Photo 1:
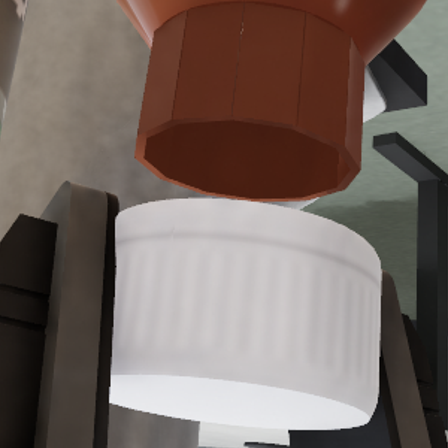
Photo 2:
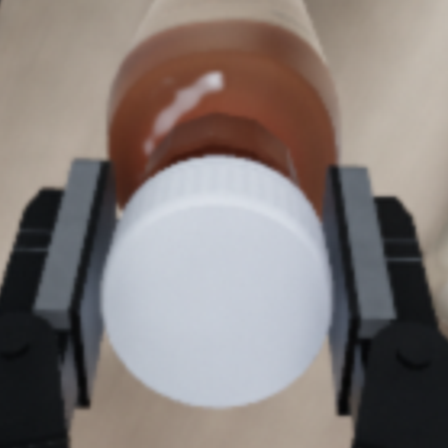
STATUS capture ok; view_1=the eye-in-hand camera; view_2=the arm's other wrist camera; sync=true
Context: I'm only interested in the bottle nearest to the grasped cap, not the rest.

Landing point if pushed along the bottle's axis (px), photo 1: [247, 159]
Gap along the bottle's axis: 13.0 mm
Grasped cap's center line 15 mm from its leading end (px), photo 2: [217, 291]
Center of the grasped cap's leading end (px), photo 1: [238, 247]

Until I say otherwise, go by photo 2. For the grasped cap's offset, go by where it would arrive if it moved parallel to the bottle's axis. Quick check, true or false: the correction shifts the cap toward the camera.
True

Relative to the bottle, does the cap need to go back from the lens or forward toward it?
Forward toward the lens, 1.6 mm.
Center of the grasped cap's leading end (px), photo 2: [219, 252]
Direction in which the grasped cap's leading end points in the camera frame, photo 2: [0.01, -0.28, 0.96]

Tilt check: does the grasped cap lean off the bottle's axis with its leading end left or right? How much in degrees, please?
1° left
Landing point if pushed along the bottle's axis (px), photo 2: [221, 224]
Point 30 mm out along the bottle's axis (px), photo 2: [213, 286]
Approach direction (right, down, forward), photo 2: [0.02, -0.25, 0.97]

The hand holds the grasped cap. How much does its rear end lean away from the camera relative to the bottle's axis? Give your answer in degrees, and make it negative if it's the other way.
1

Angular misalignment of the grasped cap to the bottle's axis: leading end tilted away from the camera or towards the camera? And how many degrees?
1° towards
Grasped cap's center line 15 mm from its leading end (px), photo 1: [227, 358]
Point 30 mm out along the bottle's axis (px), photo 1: [222, 376]
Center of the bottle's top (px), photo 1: [244, 163]
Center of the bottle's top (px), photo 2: [218, 217]

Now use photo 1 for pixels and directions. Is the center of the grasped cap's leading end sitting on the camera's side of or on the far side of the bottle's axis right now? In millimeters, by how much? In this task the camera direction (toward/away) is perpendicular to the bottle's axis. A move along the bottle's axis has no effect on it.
1.7 mm to the camera's side
